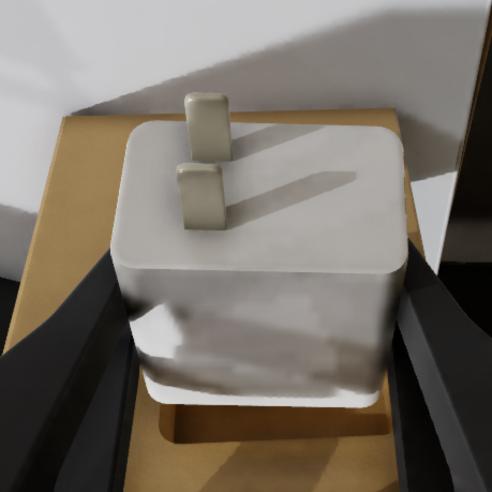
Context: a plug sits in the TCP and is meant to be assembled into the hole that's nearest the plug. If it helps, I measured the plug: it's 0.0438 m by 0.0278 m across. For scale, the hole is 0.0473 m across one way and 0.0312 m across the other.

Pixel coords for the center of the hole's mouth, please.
(280,374)
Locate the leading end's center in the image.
(267,338)
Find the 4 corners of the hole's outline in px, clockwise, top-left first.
(167,320), (387,312), (405,434), (156,445)
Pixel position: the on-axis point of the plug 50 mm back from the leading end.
(262,189)
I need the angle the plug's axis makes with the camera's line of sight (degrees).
26.5°
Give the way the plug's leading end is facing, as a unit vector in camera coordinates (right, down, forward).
[-0.03, 0.61, 0.79]
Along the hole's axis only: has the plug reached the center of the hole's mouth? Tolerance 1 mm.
no
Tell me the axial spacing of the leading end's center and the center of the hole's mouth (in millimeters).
13.1 mm
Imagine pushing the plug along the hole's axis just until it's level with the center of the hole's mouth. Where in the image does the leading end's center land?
(268,382)
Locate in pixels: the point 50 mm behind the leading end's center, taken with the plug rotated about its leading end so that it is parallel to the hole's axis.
(259,131)
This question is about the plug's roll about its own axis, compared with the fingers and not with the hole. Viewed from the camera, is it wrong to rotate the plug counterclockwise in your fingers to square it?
No
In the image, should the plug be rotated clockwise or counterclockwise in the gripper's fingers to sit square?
counterclockwise
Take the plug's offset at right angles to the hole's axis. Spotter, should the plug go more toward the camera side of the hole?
No
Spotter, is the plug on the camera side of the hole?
Yes
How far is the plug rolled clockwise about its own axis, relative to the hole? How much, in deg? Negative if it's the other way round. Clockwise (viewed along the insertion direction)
3.6
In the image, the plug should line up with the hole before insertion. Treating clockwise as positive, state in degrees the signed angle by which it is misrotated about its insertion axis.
+3.6°
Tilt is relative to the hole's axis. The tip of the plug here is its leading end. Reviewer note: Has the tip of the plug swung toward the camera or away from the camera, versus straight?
The tip has swung 14.6° away from the camera.
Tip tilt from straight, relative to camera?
14.6° away from the camera.
